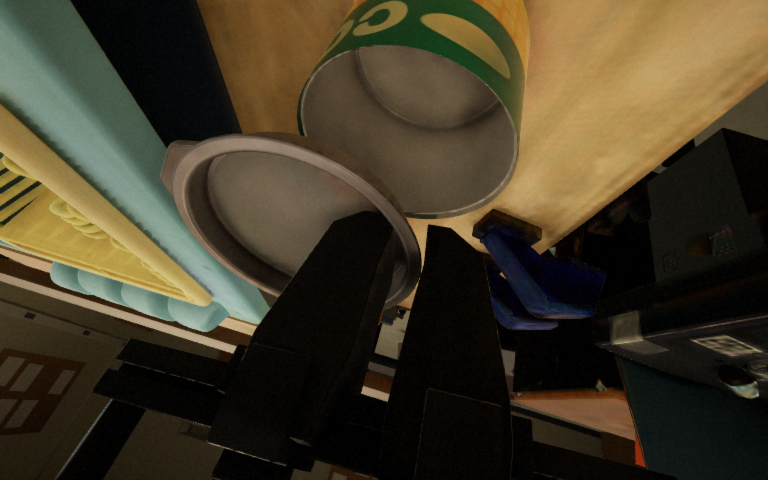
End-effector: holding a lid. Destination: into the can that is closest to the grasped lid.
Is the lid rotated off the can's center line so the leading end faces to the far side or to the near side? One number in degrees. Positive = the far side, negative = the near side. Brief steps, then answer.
Leading end at x=310, y=225
10 mm back along its center line: x=295, y=253
If it were straight, that would be at x=296, y=256
The difference has a component of 2.5 px to the near side
At about 1.4 px/mm, that's 2.5 / 1.4 = 1.8 mm
Its back end leans asin(1.8 / 10) = 10° that way, so its leading end points to the far side
=> 10
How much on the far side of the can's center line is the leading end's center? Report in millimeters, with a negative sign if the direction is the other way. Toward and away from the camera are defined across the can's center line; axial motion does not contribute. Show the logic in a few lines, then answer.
Leading end at x=310, y=225, can at x=402, y=150
Gap along the axis ≈ 30.2 mm
Pushed straight in, it lands at x=345, y=146
Its miss has a component of 18.9 px to the far side
Scale that way ≈ 2.22 px/mm
Offset = 18.9 / 2.22 = 8.5 mm
=> 8.5
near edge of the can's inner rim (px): x=450, y=59
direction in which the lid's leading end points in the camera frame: [0.23, -0.75, 0.62]
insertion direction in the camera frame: [0.26, -0.84, 0.47]
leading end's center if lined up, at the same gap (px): x=375, y=234
